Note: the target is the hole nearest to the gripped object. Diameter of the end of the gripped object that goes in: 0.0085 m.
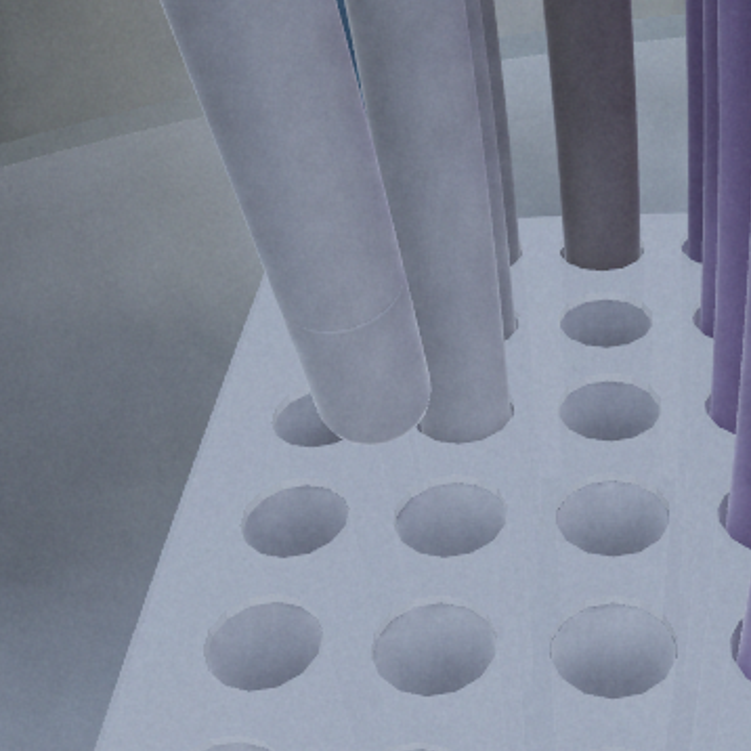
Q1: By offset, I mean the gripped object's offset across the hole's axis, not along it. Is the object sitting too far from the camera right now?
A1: No
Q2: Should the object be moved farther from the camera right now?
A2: Yes
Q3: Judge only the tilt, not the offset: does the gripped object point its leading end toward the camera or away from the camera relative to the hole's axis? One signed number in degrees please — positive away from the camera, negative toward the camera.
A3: +12
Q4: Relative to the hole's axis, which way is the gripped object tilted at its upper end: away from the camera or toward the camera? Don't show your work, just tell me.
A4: Toward
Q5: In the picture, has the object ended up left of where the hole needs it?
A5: Yes
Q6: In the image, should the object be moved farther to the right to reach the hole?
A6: Yes
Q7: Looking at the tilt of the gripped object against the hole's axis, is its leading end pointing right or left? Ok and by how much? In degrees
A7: 3° right
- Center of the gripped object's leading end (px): (377, 405)
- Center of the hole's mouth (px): (450, 514)
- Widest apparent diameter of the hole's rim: 114 px
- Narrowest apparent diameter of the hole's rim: 81 px
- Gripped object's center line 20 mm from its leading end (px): (316, 207)
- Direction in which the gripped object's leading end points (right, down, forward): [0.22, 0.51, 0.83]
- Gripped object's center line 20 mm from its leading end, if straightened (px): (327, 167)
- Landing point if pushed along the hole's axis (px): (403, 538)
